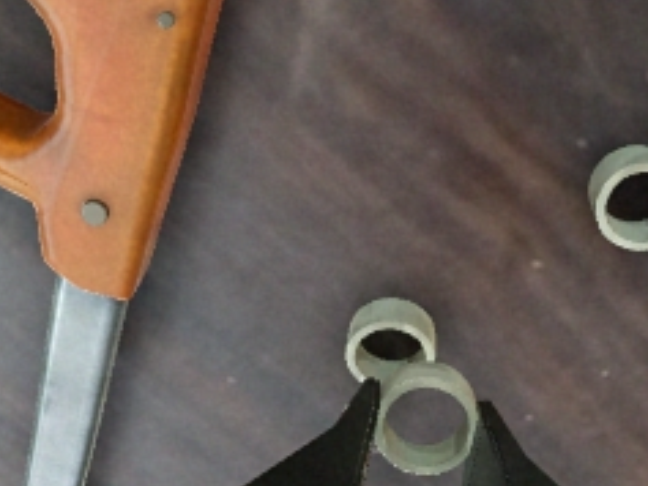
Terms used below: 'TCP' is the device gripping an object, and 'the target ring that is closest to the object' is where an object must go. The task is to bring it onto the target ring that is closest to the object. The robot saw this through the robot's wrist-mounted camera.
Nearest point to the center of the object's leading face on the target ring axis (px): (385, 428)
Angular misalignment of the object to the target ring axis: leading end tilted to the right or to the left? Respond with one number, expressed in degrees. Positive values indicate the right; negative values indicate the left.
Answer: -1
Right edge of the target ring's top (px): (435, 360)
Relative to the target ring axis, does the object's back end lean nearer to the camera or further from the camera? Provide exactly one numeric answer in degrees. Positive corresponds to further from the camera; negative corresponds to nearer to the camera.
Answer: -18
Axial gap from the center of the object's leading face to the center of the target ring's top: 25.1 mm
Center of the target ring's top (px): (390, 358)
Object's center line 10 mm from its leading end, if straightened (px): (424, 440)
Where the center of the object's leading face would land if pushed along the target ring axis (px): (426, 337)
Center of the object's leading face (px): (425, 408)
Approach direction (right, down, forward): [0.04, -0.68, 0.73]
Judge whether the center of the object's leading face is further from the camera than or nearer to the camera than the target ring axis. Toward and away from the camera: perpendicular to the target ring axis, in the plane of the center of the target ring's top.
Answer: Nearer
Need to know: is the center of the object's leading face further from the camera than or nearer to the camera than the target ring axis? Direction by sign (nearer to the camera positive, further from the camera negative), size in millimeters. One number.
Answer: +6.4
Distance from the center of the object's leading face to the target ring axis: 10.4 mm
